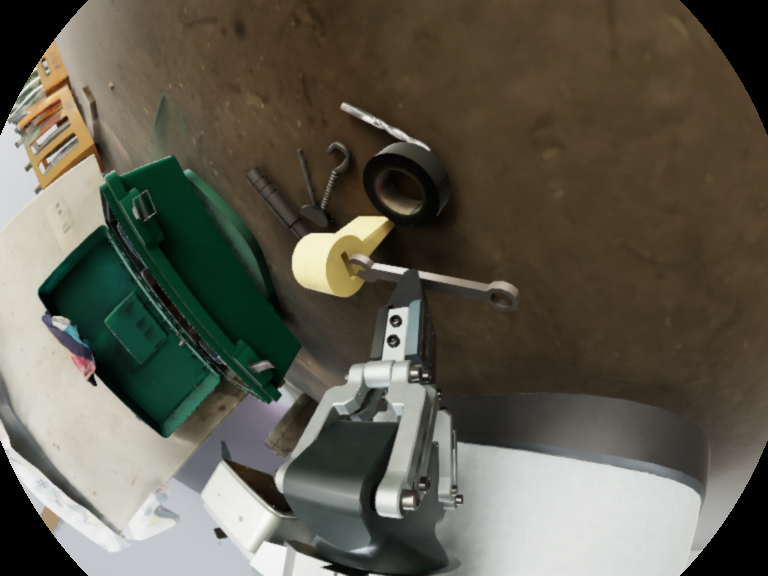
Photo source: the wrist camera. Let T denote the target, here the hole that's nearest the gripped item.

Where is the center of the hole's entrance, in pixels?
[348, 266]
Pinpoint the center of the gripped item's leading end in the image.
[353, 266]
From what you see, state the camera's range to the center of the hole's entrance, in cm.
19.7 cm
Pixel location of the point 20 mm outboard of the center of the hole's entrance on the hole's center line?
[371, 269]
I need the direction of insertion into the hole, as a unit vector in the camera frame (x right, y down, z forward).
[-0.80, -0.16, 0.58]
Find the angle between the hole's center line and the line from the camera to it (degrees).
47°
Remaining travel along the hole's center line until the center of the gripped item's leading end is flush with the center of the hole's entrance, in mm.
7 mm
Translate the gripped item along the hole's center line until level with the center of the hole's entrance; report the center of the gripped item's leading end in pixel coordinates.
[346, 265]
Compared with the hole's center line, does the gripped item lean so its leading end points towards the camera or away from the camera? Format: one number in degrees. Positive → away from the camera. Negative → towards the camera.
3
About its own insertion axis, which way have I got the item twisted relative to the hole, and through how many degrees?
Counterclockwise, through 8 degrees.
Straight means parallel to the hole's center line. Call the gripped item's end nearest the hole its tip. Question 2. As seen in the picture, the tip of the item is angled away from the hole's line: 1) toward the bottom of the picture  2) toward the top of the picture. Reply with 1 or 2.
2
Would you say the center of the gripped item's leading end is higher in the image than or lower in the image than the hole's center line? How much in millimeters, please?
0 mm
